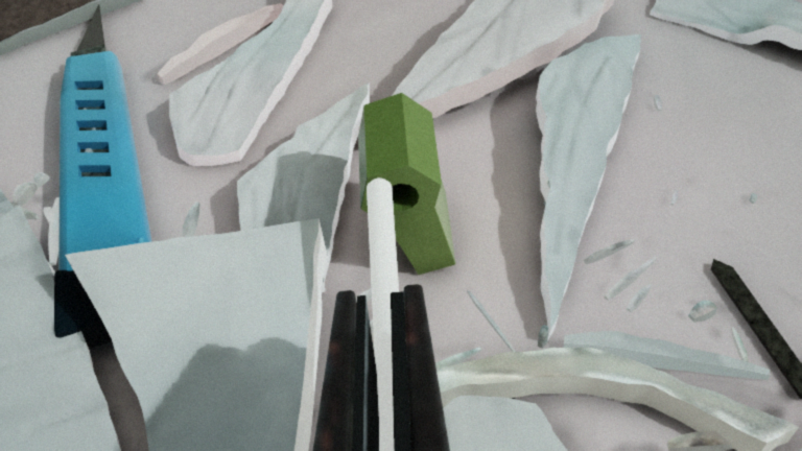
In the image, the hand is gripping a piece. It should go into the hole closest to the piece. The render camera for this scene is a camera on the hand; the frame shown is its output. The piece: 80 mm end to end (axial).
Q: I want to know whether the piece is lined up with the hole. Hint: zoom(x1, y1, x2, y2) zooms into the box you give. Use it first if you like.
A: zoom(280, 110, 470, 300)
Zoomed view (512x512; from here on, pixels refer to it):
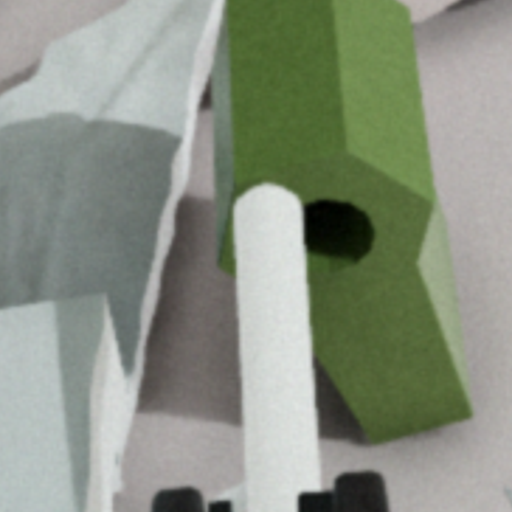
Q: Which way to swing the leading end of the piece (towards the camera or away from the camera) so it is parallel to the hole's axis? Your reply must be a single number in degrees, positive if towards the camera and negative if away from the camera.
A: -13
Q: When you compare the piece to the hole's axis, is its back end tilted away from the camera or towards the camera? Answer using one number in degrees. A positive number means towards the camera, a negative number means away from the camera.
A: -13
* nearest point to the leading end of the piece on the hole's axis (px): x=328, y=272
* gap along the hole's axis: 6 mm
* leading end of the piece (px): x=266, y=195
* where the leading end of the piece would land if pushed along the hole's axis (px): x=264, y=159
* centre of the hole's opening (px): x=325, y=236
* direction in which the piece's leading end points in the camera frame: [-0.06, -0.84, 0.53]
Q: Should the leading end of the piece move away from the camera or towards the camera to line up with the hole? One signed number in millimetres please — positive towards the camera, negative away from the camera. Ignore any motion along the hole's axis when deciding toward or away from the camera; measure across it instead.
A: -12
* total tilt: 13°
